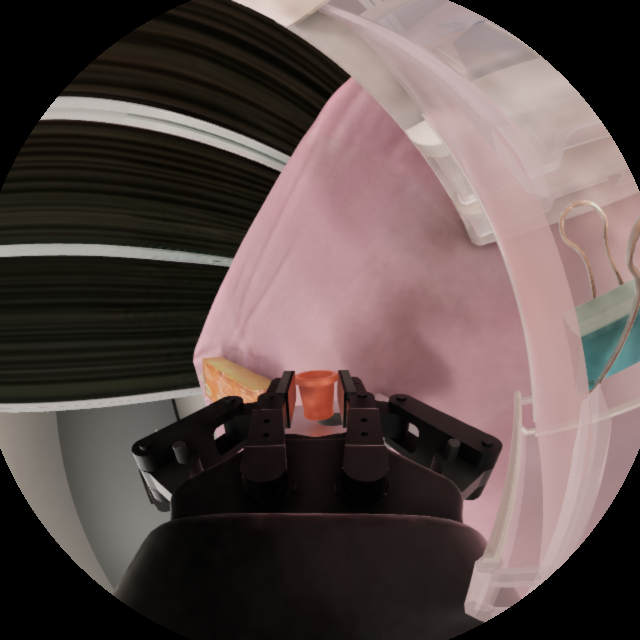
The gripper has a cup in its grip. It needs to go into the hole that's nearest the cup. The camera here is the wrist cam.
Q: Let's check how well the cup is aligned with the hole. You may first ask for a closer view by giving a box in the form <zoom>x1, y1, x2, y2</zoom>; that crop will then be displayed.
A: <zoom>270, 340, 390, 460</zoom>
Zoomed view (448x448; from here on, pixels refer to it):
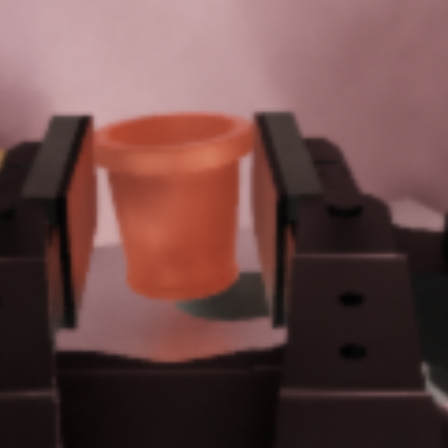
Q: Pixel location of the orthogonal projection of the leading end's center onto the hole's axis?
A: [240, 264]
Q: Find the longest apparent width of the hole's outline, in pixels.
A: 139
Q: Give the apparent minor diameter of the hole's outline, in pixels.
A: 48
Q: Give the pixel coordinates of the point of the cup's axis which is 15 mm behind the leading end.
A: [176, 205]
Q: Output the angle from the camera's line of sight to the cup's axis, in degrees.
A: 67.1
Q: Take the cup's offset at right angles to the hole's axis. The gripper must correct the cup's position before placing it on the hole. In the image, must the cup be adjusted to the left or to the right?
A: To the right
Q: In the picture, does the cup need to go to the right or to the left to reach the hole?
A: It needs to go to the right.
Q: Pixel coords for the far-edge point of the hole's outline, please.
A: [239, 272]
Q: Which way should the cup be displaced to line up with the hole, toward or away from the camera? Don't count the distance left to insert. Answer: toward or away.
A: away
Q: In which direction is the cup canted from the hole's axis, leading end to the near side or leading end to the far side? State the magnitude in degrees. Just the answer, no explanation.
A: 3.4 degrees to the far side
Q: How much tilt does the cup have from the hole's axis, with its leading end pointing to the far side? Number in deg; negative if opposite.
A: 3.4
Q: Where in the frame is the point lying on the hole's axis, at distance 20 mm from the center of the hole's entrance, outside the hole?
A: [235, 198]
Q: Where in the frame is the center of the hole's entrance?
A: [243, 294]
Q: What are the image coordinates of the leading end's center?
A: [182, 279]
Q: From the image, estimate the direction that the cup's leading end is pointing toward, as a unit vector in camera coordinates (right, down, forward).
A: [0.07, 1.00, 0.00]
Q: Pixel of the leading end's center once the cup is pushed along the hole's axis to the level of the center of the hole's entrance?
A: [185, 309]
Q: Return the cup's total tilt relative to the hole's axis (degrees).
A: 3.6
